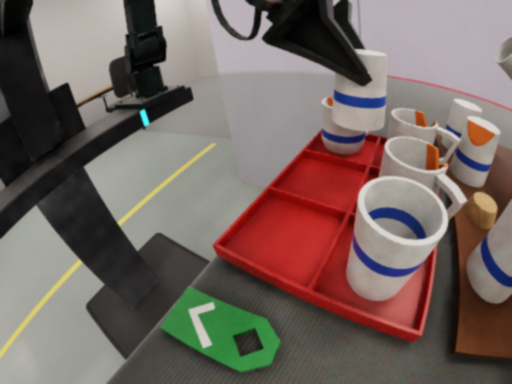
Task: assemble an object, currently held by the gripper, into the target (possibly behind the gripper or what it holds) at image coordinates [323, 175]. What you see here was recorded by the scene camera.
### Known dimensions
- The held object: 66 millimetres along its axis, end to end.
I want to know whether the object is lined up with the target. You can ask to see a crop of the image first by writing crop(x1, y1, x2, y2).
crop(200, 30, 440, 270)
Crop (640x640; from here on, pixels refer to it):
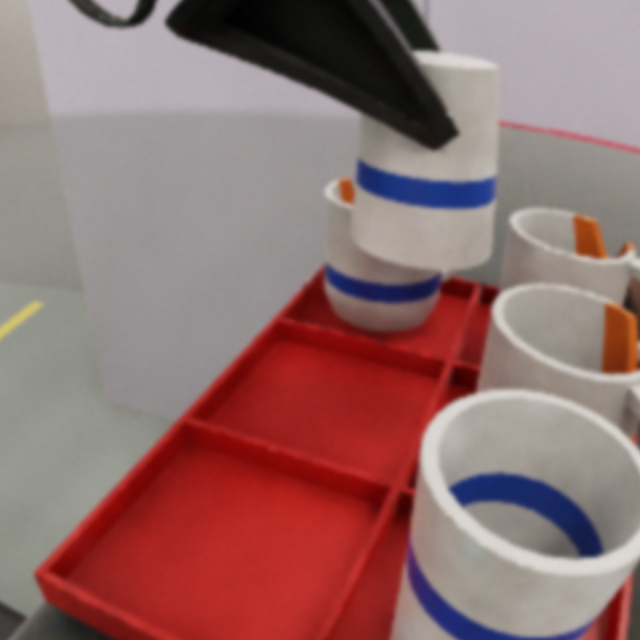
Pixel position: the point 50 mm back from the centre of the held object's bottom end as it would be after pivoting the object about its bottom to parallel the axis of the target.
(427, 103)
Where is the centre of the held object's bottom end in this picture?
(421, 239)
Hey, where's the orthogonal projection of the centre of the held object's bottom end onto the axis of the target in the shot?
(332, 262)
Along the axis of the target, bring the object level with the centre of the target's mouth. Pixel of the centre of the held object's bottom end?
(409, 356)
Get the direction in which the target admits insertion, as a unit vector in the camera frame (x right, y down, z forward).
[0.13, 0.77, 0.63]
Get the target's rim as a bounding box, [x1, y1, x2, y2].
[188, 320, 447, 481]
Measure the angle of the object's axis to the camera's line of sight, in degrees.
68 deg
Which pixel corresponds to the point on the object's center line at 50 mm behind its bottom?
(429, 103)
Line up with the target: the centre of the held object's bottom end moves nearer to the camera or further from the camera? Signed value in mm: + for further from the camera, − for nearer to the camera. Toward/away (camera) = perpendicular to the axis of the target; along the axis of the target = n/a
-27.2
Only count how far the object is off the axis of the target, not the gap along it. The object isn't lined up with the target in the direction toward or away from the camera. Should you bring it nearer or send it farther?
Nearer
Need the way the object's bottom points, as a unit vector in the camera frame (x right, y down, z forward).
[0.12, 0.77, 0.63]
